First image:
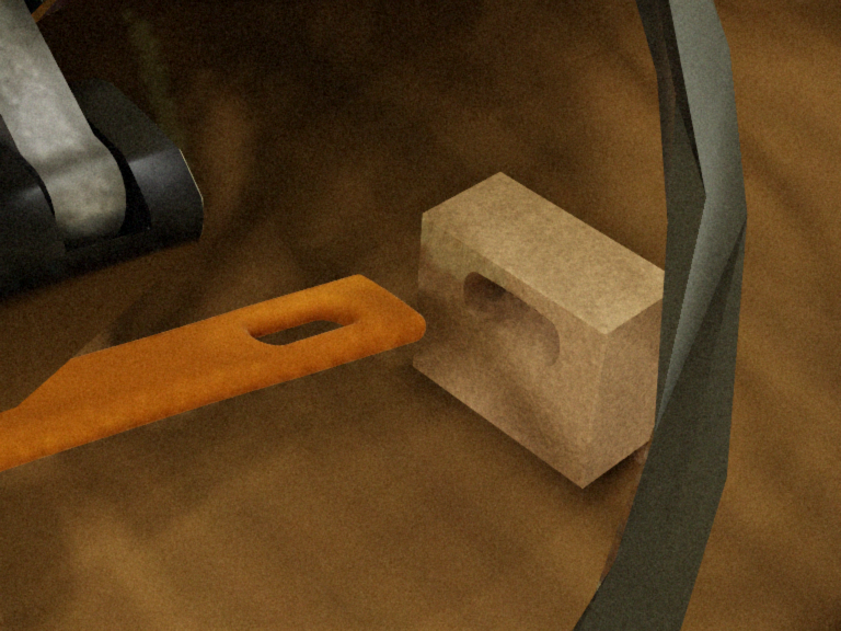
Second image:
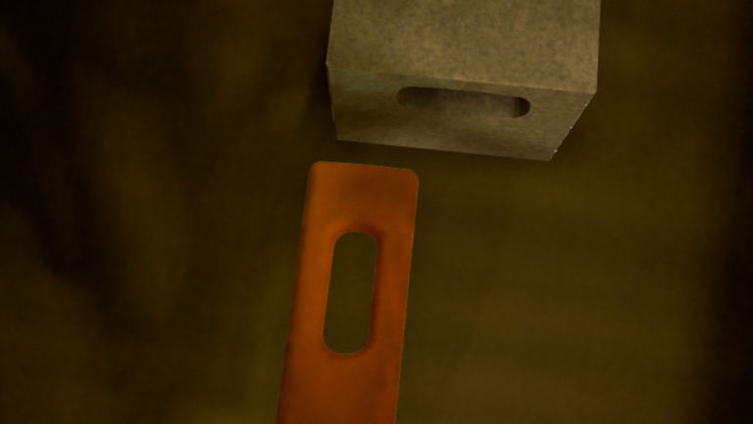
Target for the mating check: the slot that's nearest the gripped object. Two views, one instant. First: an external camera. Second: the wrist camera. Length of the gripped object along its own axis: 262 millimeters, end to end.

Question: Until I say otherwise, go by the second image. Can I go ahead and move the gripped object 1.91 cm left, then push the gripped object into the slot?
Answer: Not yet. That move goes the wrong way. Swing the gripped object's rear end 16 degrees away from the camera, pivoting on its leading end. Shift the gripped object 1.91 cm right. Then push it straight in.

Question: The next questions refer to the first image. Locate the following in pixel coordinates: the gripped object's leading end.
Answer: (393, 304)

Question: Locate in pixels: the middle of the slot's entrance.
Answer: (510, 317)

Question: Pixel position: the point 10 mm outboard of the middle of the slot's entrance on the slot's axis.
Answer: (478, 336)

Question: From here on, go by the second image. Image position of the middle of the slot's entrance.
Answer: (463, 102)

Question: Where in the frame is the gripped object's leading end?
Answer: (364, 167)

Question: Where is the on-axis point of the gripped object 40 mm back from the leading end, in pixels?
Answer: (343, 351)

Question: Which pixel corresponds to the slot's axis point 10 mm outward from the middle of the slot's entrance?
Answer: (459, 146)

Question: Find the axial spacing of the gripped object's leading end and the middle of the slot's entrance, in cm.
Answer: 1.68 cm

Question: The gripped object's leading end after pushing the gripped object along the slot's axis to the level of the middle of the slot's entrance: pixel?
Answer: (373, 92)

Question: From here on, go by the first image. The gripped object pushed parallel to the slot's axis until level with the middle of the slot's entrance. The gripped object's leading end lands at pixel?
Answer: (448, 273)
